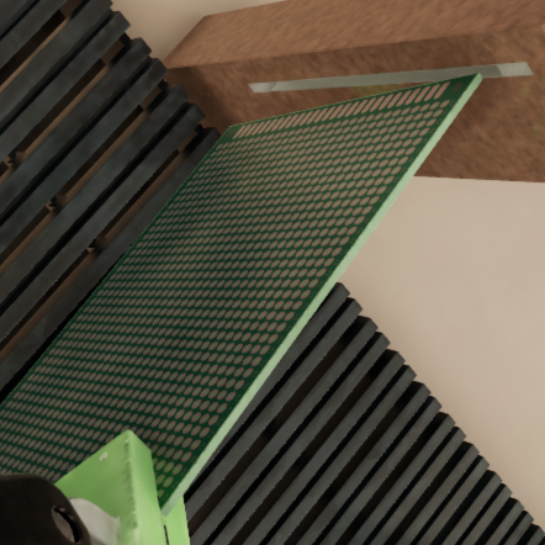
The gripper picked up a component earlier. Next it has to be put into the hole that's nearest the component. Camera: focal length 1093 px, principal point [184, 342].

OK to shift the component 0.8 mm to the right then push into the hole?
No. Tilt the component's back end 3° to the left and 8° away from the viewer, pivoting on its leading end. Then make that move, and slide it straight in.
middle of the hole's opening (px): [366, 80]
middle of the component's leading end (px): [339, 105]
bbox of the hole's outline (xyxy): [263, 65, 503, 91]
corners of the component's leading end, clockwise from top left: [230, 125], [479, 71], [483, 78], [233, 130]
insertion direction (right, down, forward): [0.64, -0.74, 0.20]
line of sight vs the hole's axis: 62°
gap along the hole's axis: 8.8 mm
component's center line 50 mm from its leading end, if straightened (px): [192, 273]
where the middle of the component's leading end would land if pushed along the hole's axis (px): [363, 77]
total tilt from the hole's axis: 8°
